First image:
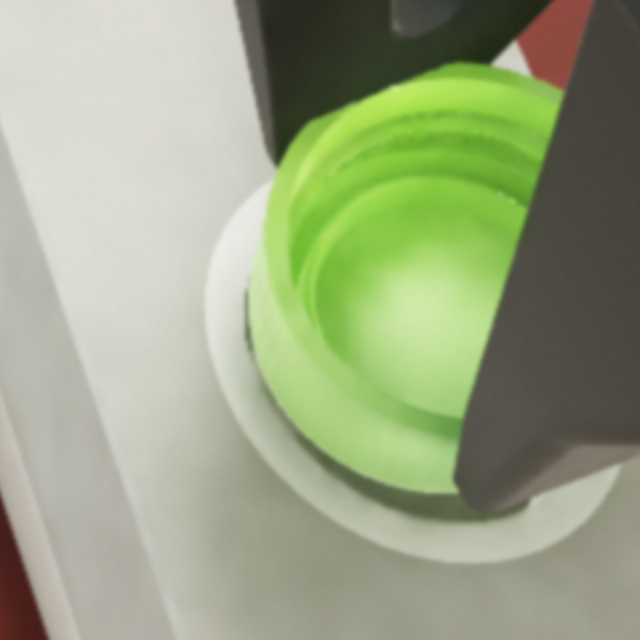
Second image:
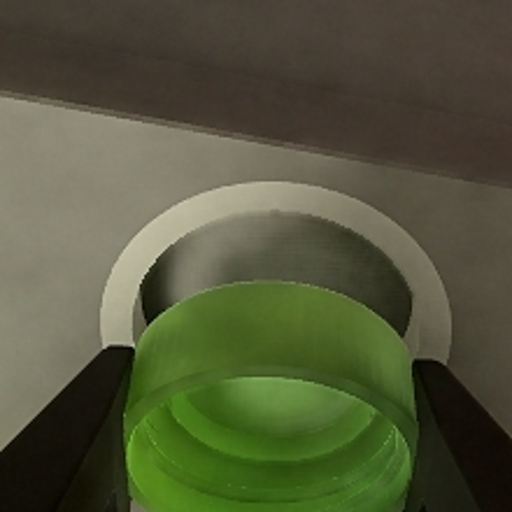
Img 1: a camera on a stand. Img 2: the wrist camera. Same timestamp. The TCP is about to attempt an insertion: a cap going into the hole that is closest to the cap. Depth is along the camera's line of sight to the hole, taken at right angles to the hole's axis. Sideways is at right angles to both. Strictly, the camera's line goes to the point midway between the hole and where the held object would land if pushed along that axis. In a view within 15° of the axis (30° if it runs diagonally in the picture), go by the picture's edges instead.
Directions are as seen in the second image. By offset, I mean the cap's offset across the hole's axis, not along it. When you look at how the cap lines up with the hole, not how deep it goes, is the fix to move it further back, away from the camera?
No
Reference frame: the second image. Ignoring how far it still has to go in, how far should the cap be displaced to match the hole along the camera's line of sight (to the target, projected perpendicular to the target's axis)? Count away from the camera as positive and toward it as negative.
-1.7 mm
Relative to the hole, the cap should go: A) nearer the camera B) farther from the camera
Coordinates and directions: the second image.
A
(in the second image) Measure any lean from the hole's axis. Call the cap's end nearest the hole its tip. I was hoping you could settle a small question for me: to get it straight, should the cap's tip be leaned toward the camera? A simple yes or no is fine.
No
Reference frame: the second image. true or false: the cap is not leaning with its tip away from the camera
true
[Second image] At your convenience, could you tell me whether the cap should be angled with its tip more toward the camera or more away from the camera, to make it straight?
Away
